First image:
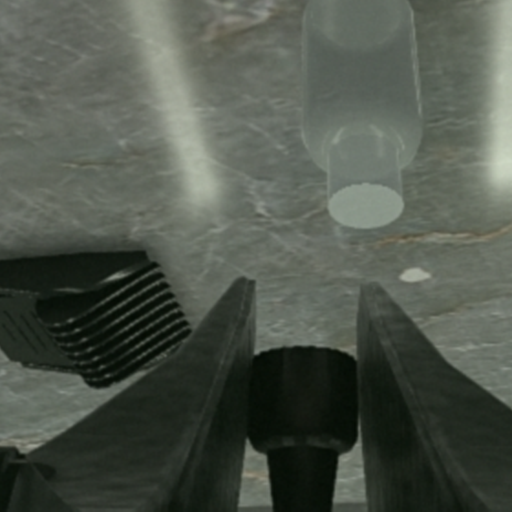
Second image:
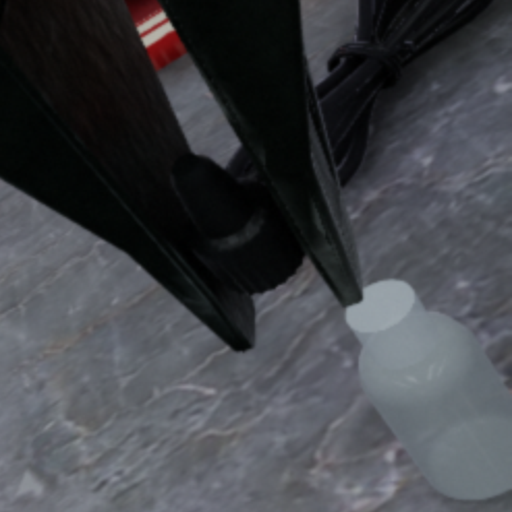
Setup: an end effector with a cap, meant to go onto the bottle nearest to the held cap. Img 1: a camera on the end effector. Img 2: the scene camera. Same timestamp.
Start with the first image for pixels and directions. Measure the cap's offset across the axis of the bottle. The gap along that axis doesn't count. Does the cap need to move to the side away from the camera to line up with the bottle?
No
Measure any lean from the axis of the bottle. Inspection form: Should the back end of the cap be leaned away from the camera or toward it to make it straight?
The back end should be leaned 11° toward the camera.
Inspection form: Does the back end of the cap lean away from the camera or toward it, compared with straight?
The back end leans 11° away from the camera.
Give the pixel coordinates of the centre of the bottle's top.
(365, 206)
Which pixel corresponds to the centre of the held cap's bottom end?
(303, 361)
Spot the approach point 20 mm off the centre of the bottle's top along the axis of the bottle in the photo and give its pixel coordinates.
(370, 321)
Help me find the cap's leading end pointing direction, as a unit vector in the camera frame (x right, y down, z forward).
[0.00, -0.86, 0.50]
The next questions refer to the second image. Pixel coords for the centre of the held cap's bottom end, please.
(262, 255)
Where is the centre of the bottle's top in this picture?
(379, 305)
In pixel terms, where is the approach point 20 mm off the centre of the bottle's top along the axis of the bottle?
(325, 225)
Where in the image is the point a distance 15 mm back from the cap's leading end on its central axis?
(218, 203)
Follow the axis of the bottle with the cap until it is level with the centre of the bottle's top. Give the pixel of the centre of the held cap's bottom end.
(328, 346)
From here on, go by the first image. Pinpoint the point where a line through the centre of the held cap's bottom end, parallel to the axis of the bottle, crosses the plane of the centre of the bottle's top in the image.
(304, 226)
